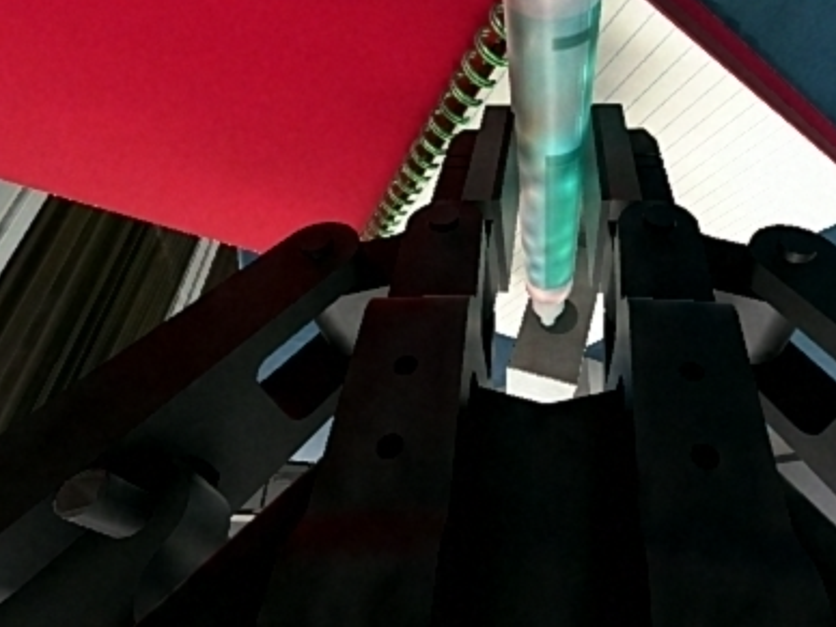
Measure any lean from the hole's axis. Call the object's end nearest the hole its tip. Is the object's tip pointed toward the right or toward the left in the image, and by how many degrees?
Toward the right, 4.3°
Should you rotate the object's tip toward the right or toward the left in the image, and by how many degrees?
Toward the left, 4.3°
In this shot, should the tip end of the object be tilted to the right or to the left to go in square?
It should be tilted to the left.
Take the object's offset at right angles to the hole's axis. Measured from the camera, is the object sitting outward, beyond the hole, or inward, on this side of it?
Inward
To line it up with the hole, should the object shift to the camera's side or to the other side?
the other side
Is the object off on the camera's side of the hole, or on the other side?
the camera's side
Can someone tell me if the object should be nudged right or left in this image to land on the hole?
It should be nudged right.
